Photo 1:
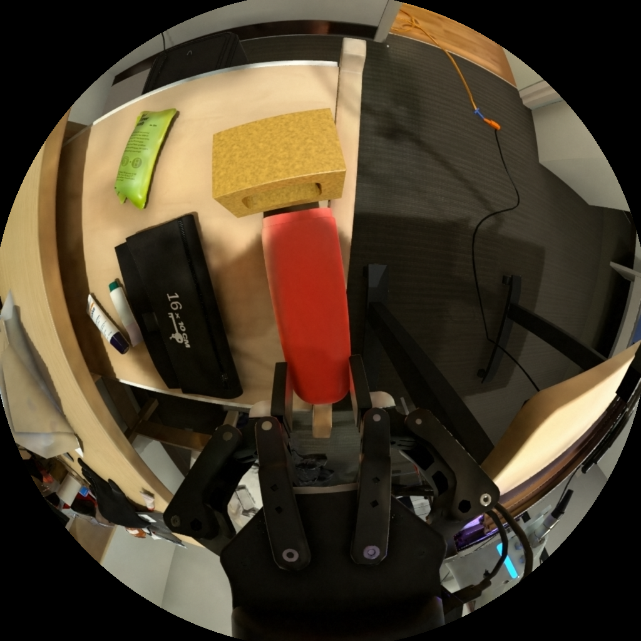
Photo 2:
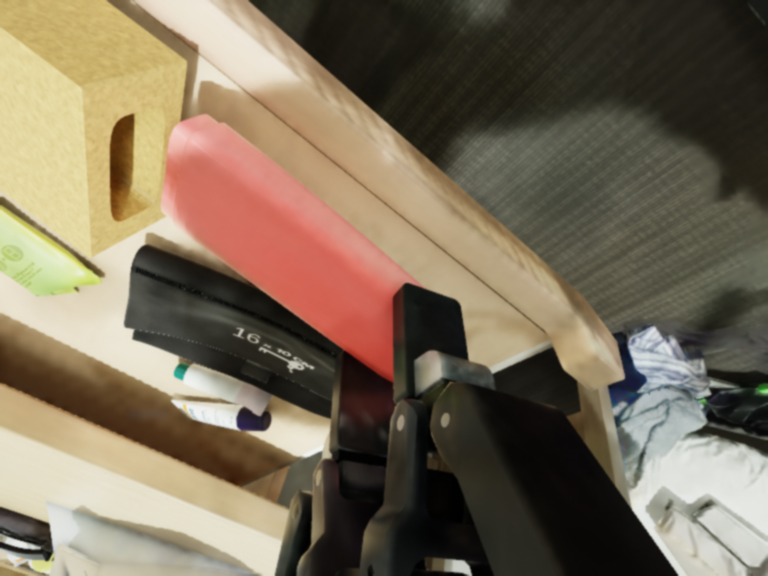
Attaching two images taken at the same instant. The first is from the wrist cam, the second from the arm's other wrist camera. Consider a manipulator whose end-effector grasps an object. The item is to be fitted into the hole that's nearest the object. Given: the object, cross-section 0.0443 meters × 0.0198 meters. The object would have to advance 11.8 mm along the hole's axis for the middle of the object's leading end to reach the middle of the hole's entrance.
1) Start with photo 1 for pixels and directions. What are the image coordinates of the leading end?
[297, 216]
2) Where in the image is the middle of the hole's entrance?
[282, 196]
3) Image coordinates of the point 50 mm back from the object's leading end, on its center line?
[308, 297]
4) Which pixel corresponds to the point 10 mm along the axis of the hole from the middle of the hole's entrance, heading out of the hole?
[284, 211]
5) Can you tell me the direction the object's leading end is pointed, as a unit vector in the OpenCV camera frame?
[-0.15, -0.98, -0.11]
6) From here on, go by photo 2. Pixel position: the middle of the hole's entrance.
[137, 168]
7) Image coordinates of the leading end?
[183, 166]
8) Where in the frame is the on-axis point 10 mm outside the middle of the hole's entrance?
[160, 185]
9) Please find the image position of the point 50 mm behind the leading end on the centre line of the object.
[295, 252]
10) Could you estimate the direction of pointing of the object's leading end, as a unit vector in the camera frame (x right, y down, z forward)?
[-0.79, -0.61, 0.01]
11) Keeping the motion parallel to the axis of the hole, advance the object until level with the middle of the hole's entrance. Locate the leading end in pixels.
[157, 146]
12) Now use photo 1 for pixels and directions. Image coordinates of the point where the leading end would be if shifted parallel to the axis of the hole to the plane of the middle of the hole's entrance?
[294, 199]
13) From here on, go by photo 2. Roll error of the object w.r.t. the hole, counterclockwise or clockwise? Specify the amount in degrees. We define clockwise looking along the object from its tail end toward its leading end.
clockwise, 1°
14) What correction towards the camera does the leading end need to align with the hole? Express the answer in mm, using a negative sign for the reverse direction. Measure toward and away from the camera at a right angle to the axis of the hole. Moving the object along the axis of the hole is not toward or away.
+0.8
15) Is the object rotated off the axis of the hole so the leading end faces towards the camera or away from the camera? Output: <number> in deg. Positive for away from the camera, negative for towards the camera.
0
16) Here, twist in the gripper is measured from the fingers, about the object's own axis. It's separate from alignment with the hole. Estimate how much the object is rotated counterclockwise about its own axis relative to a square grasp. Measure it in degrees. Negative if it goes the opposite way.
+1
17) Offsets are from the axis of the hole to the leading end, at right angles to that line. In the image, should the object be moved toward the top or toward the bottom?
Bottom
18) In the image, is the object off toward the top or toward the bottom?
Top
